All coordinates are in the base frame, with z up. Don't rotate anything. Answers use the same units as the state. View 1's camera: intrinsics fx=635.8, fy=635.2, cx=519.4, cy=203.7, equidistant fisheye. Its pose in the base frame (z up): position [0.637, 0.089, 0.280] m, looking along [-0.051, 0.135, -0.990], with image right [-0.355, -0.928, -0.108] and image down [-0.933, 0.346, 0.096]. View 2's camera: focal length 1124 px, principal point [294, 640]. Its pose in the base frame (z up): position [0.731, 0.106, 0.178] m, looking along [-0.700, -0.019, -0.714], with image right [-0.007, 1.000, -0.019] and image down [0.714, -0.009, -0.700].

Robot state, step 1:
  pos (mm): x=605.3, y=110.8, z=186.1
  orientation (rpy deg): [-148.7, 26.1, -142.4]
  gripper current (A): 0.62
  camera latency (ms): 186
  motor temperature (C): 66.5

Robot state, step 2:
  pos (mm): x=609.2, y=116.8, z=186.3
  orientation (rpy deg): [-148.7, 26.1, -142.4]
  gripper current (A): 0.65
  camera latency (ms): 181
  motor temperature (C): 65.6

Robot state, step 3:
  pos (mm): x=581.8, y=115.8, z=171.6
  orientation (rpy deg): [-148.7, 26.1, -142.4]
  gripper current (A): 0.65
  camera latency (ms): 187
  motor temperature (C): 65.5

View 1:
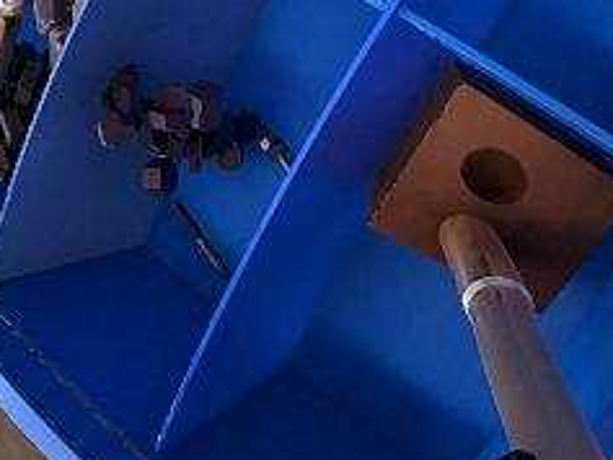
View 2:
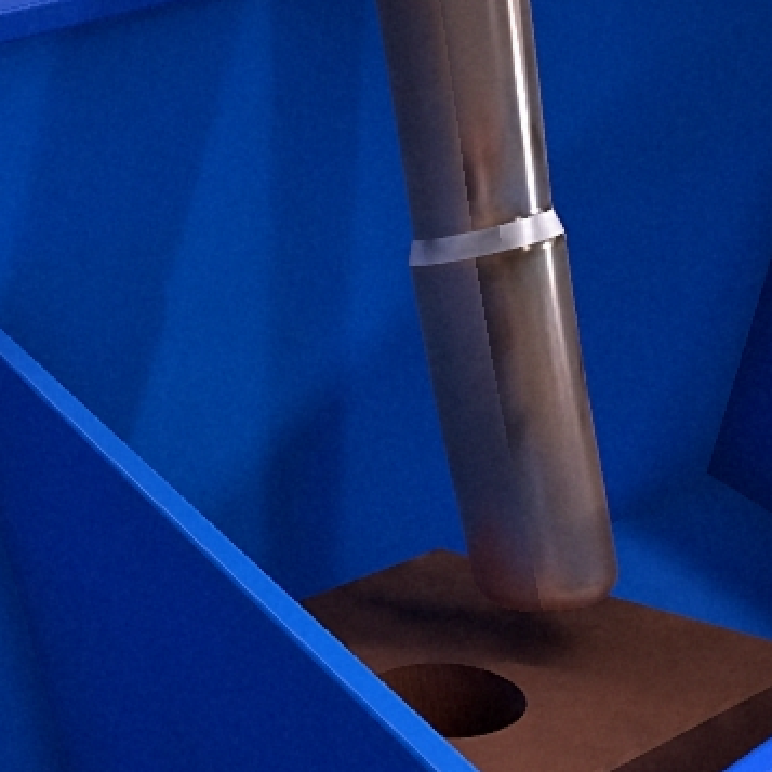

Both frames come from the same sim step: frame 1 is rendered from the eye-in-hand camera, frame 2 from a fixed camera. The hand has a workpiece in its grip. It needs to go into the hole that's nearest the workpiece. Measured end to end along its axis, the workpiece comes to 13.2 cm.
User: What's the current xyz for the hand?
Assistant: x=581.8, y=115.8, z=171.6
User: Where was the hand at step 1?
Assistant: x=605.3, y=110.8, z=186.1
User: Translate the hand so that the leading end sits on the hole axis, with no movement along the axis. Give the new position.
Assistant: x=594.4, y=99.7, z=174.3
